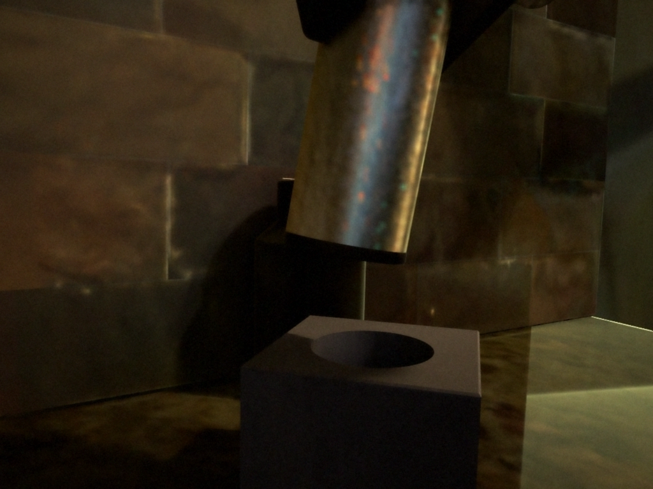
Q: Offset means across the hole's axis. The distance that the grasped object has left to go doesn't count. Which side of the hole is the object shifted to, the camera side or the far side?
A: The camera side, 6.7 mm.
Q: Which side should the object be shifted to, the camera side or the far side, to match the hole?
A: The far side, 6.7 mm.
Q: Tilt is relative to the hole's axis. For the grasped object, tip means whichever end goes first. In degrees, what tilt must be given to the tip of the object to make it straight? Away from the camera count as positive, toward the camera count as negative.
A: +2.4°
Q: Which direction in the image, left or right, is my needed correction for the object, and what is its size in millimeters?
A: Right, 8.0 mm
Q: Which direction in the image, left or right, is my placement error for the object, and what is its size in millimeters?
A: Left, 8.0 mm
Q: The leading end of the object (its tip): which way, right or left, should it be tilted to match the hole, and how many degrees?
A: Right, 8.6°
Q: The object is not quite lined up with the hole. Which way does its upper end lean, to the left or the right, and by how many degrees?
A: To the right, 8.6°
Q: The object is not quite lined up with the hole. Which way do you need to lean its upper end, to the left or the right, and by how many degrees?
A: To the left, 8.6°
